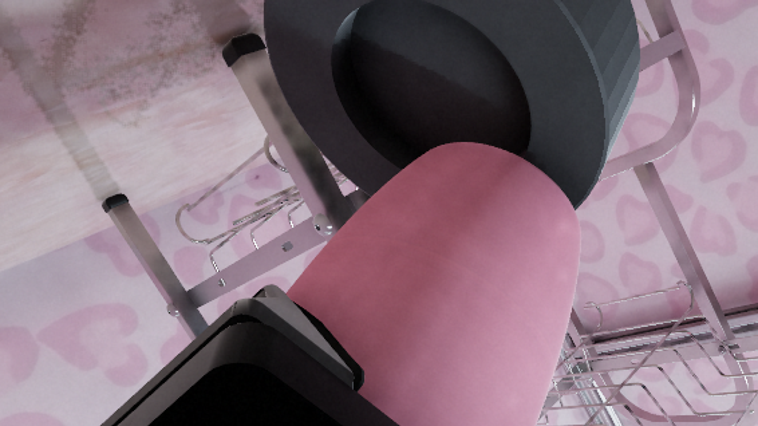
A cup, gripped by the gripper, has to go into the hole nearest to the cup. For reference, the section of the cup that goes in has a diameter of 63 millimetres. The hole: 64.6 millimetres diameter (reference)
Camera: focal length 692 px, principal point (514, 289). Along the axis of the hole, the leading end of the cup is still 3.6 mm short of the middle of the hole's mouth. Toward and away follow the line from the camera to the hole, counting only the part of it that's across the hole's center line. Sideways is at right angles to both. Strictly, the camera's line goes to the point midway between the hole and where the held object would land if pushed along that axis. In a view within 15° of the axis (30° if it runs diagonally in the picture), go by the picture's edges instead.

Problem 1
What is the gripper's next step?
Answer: Swing the cup's rear end 4 deg toward the viewer, pivoting on its leading end. Move the cup 35.1 mm to the left and 17.2 mm toward the viewer. Then guide it straight in.
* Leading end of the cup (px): (498, 207)
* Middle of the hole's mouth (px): (428, 103)
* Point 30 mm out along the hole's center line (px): (381, 166)
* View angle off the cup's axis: 53 deg
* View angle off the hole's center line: 45 deg
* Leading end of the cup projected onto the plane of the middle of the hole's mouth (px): (502, 200)
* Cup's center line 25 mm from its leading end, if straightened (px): (467, 262)
